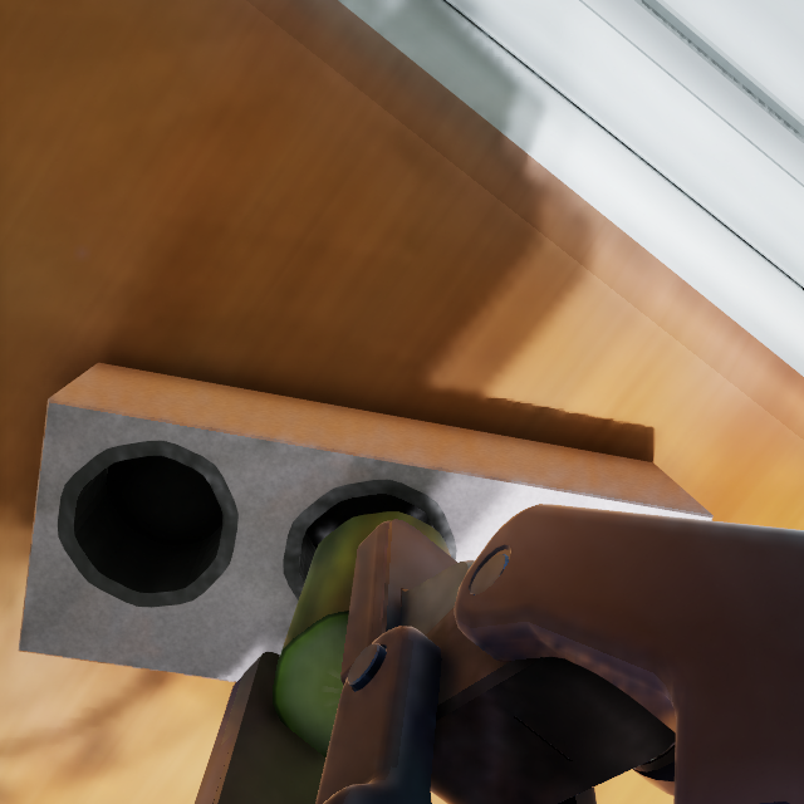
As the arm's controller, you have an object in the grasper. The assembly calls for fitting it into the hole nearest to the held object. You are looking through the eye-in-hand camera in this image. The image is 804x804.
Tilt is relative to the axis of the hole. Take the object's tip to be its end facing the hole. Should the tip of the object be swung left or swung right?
It should be swung left.
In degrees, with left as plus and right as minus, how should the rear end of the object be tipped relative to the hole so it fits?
-6°
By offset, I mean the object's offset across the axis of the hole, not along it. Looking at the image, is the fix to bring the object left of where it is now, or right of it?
The fix is to bring it left.
